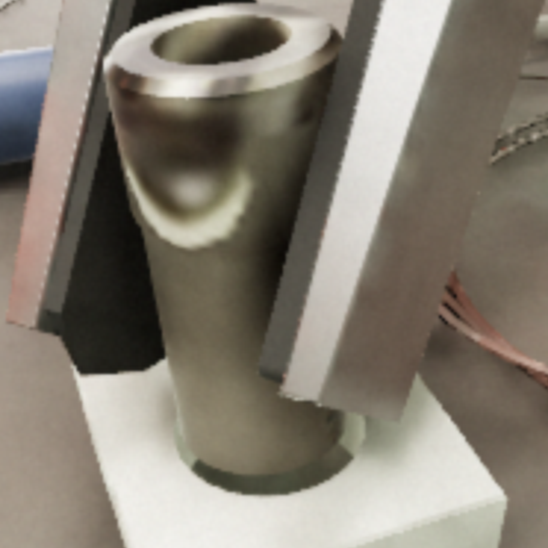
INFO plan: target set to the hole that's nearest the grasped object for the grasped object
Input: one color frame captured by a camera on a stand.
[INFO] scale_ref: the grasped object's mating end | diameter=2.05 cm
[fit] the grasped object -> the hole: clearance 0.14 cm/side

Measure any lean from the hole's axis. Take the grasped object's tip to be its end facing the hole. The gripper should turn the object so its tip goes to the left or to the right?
So the tip goes to the left.
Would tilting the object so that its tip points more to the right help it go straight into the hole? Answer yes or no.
no
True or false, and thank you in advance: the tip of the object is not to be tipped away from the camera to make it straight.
False
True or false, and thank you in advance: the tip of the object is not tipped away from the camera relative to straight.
True
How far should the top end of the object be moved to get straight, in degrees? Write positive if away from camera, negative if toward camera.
-4°
